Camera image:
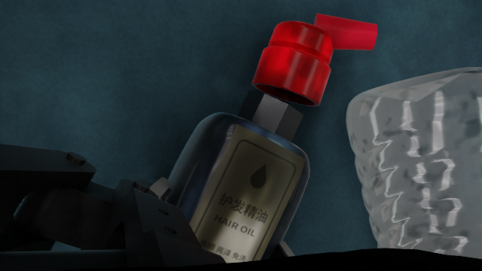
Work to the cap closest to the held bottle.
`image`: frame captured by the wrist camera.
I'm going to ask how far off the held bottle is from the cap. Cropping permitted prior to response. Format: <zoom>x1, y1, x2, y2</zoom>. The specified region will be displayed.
<zoom>130, 1, 400, 271</zoom>
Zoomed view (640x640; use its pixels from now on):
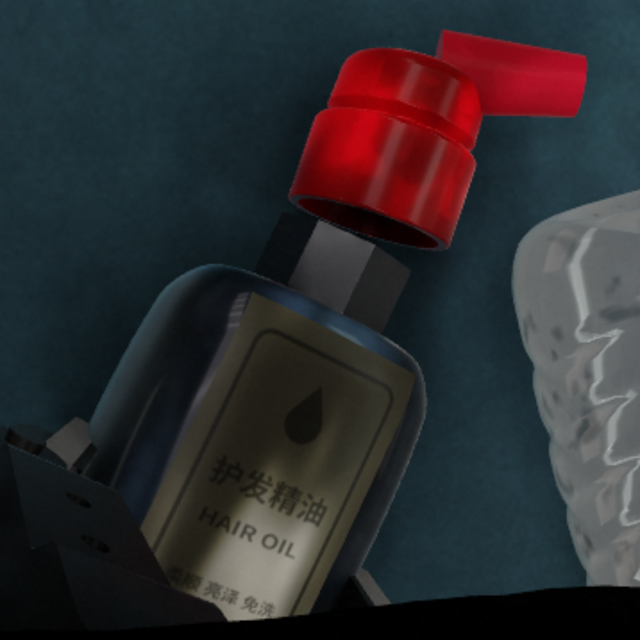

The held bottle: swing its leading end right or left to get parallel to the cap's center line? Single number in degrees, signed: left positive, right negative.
7.1

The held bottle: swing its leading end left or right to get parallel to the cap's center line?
left

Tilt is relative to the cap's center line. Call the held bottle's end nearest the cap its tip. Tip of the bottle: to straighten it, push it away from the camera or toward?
Toward

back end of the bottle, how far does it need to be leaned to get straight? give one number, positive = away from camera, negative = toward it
+3.4°

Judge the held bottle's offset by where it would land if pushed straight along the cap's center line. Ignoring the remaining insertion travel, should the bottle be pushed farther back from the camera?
Yes.
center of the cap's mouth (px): (367, 223)
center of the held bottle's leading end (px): (346, 246)
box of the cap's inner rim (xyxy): [297, 197, 438, 247]
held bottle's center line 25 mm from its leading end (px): (284, 373)
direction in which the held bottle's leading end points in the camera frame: [0.44, -0.90, 0.05]
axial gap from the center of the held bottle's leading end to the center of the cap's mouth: 6 mm
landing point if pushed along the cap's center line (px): (357, 212)
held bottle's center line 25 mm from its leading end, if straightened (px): (301, 379)
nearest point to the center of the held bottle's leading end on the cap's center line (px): (356, 255)
